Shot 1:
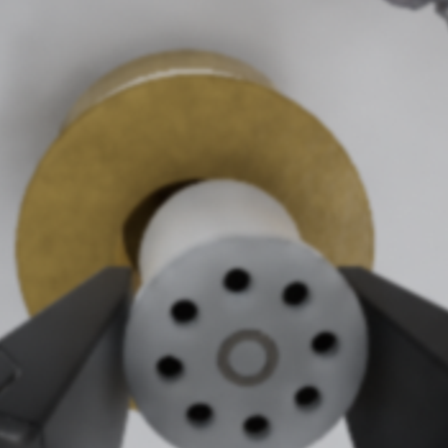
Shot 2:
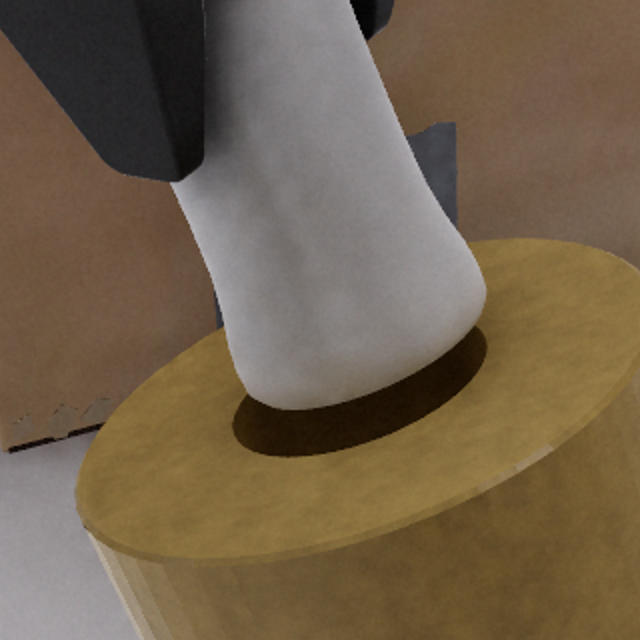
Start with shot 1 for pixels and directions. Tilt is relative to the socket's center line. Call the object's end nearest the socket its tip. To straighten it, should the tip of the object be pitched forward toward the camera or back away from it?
The tip should be pitched forward toward the camera.
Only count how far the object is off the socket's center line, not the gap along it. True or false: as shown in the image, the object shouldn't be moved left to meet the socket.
False
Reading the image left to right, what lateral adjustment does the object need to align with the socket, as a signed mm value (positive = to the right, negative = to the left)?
-4.5 mm
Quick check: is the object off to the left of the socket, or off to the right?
It's off to the right.
